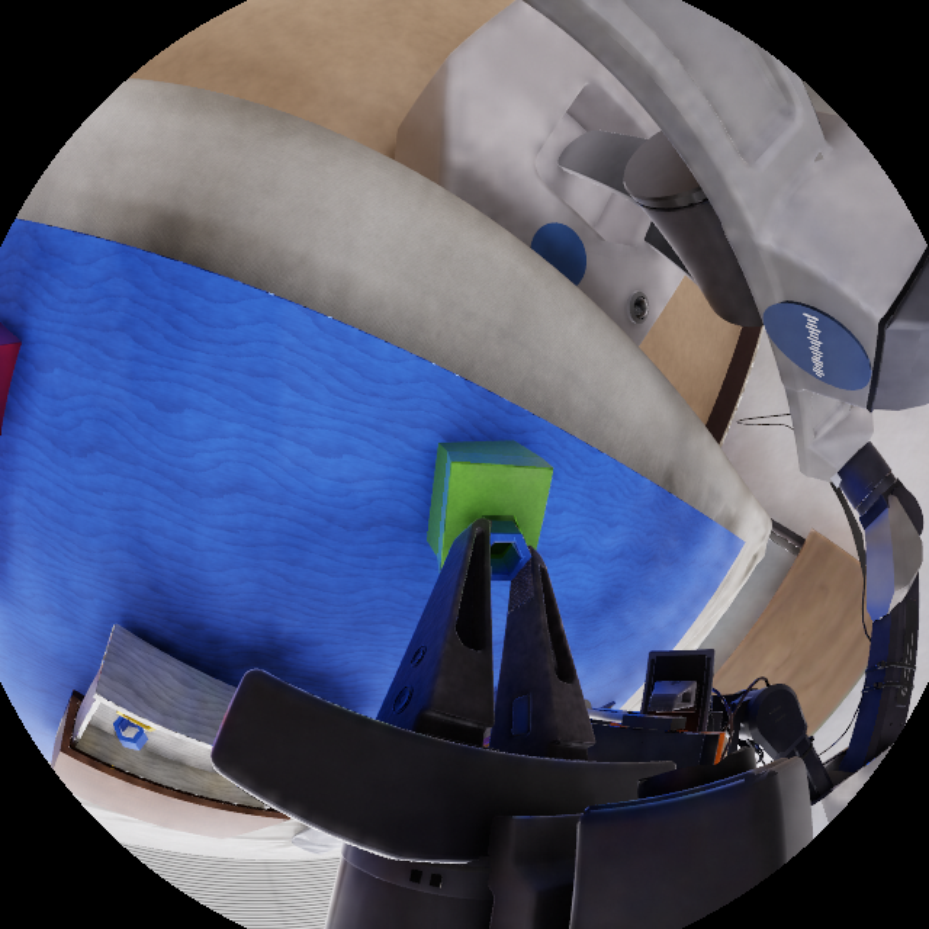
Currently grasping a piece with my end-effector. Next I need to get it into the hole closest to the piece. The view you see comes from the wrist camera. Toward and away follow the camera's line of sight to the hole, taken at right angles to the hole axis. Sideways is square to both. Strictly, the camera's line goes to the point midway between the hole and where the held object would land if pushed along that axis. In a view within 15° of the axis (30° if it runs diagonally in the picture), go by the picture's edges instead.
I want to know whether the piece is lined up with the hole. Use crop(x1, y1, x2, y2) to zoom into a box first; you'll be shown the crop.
crop(430, 430, 580, 580)
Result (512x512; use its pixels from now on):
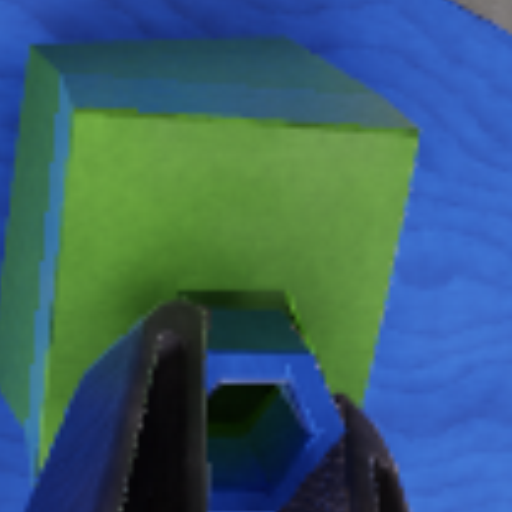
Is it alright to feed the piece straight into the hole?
Not yet. Swing the piece's back end 2° left and 3° farther from the camera, pivoting on its leading end. Then slide it straight in.
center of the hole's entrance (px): (222, 375)
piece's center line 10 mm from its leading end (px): (242, 428)
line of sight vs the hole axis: 33°
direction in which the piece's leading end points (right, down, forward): [-0.15, -0.24, 0.96]
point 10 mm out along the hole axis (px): (242, 420)
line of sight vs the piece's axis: 30°
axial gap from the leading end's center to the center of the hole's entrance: 2.1 mm
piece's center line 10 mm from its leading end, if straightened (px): (241, 433)
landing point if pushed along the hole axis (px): (217, 378)
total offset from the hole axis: 0.7 mm
